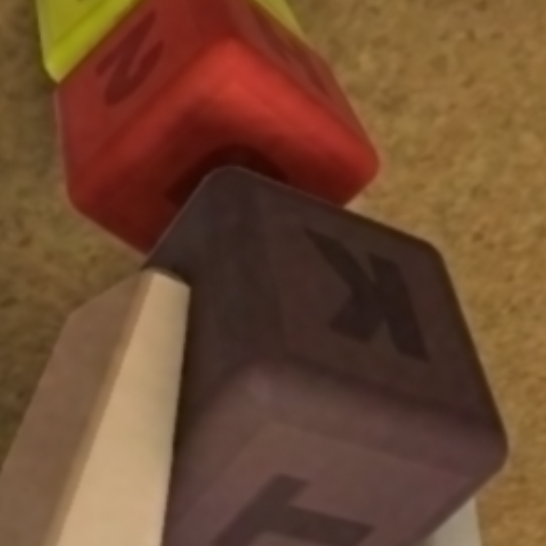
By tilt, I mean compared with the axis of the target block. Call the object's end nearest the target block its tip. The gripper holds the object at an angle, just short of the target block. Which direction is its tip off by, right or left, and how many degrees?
Right, 6 degrees

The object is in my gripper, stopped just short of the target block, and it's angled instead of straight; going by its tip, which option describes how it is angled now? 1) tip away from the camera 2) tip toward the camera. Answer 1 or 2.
2

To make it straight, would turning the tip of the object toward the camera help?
No

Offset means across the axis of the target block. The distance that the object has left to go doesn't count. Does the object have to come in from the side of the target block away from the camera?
Yes

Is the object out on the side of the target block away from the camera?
Yes

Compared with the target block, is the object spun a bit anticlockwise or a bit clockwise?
anticlockwise

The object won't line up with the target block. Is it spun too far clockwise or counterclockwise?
It's spun 15° too far counterclockwise.

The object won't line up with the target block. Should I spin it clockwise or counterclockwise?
Spin it 15° clockwise.

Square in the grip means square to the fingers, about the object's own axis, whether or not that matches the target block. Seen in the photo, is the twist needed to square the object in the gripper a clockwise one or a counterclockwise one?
It's a clockwise twist.

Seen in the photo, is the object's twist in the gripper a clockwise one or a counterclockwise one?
It's a counterclockwise twist.

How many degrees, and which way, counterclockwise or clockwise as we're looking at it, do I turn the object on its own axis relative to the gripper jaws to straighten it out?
6 degrees clockwise
